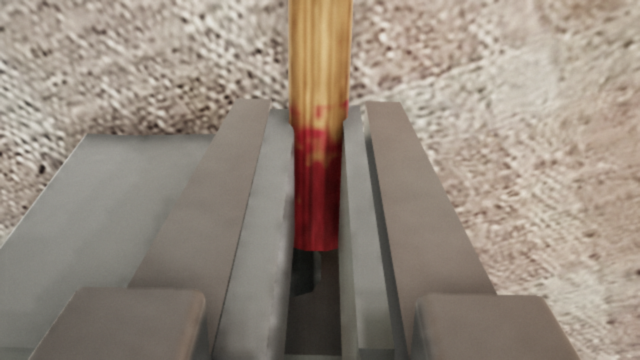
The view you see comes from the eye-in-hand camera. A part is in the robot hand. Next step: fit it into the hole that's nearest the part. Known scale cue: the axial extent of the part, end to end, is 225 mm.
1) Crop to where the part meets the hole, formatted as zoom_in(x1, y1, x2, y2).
zoom_in(160, 10, 510, 360)
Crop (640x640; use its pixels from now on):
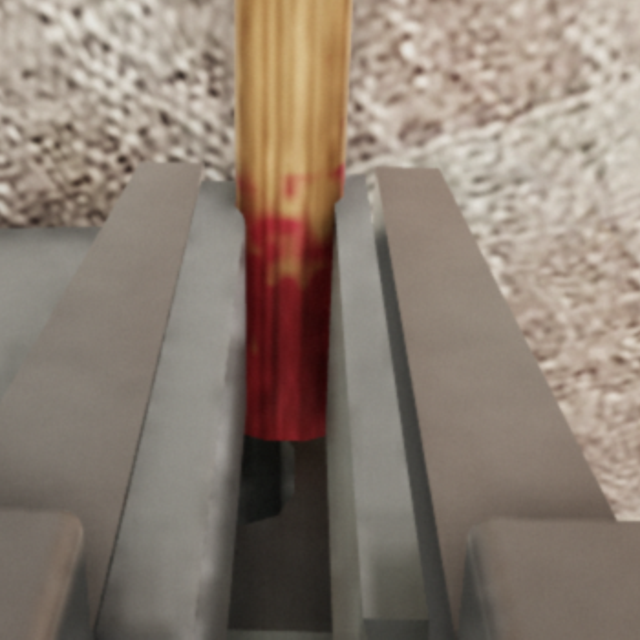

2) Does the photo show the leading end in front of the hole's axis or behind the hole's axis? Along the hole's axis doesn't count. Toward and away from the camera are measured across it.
behind

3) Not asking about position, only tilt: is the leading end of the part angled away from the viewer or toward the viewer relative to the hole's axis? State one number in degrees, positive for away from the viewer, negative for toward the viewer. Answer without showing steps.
1
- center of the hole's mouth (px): x=212, y=469
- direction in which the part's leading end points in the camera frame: [-0.02, 0.84, 0.54]
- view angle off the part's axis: 52°
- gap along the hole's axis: 2.8 mm
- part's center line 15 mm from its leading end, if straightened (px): x=286, y=224
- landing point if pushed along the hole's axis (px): x=285, y=453
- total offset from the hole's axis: 5.2 mm
